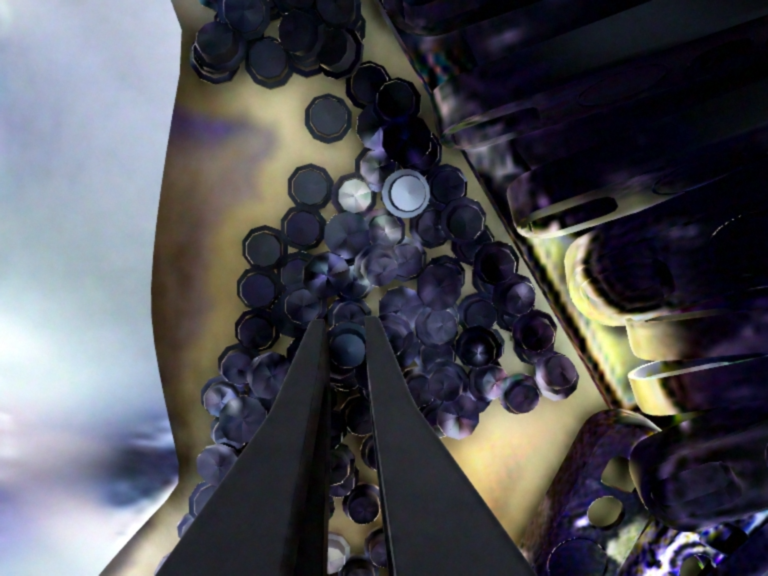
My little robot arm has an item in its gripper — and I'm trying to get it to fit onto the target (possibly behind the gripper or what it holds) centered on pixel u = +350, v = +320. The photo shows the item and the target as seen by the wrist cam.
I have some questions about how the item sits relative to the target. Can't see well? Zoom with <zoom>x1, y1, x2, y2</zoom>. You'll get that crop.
<zoom>270, 280, 390, 400</zoom>
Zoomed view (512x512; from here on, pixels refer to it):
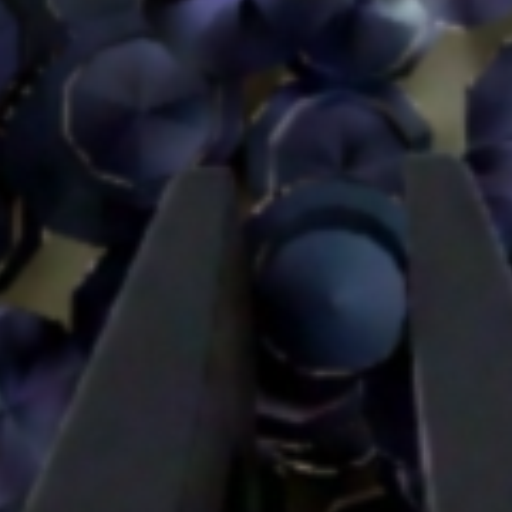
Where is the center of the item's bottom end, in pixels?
(333, 274)
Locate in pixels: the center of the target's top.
(342, 173)
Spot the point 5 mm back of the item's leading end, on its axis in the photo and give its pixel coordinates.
(332, 301)
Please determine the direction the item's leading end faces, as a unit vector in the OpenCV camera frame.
[-0.05, -0.22, 0.97]
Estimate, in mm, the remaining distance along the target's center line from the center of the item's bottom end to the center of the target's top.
Unclear from nearly end-on: about 2 to 18 mm. A side view would settle it.
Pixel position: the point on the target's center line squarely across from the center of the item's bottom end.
(347, 201)
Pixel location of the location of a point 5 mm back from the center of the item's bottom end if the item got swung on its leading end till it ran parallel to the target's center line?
(336, 297)
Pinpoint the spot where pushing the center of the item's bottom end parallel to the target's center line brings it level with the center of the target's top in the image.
(329, 242)
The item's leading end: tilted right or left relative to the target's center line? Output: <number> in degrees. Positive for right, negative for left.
3
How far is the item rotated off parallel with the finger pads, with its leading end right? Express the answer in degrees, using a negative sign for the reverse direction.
-1
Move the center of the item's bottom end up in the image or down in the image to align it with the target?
Up
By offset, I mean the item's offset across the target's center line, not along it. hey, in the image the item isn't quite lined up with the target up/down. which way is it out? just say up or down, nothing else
down
